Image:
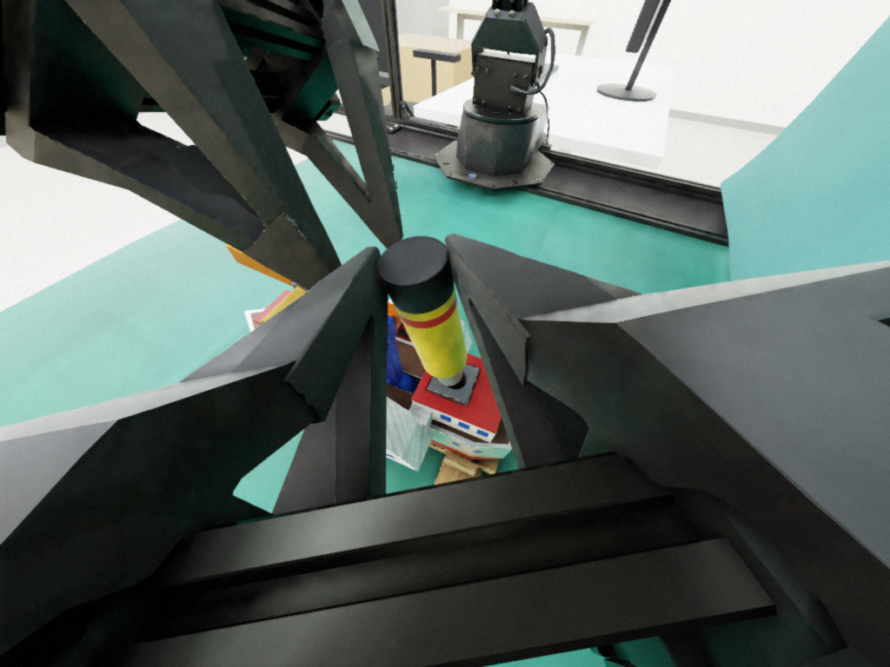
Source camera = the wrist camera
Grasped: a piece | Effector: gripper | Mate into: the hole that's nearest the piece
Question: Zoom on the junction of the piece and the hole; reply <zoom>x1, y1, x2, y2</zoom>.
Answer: <zoom>370, 300, 510, 440</zoom>
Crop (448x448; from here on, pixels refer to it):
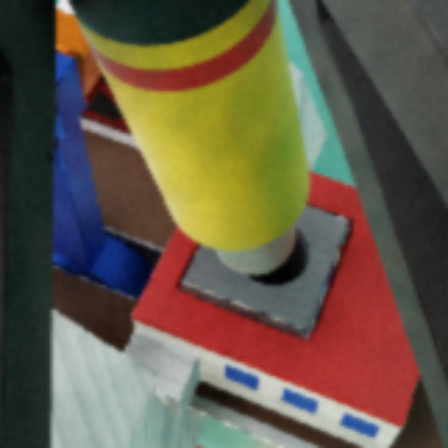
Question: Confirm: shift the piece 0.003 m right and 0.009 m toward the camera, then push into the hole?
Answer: Not yet. That move goes the wrong way. Tilt the piece's upper end 10° right and 3° away from the camera, pivoting on its leading end. Shift the piece 0.003 m right and 0.009 m away from the camera. Then push it straight in.
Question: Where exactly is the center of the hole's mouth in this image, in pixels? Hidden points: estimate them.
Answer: x=272, y=251
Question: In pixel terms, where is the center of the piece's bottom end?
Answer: x=257, y=243
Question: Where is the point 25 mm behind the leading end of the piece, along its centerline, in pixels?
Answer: x=234, y=172
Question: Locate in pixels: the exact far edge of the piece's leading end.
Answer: x=260, y=211
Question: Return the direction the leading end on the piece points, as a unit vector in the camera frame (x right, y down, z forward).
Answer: [0.16, 0.56, 0.82]
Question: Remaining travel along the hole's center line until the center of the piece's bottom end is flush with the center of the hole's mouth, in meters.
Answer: 0.020 m
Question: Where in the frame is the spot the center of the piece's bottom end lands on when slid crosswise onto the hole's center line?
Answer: x=278, y=201
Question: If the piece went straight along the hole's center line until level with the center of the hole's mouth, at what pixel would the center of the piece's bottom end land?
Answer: x=252, y=290
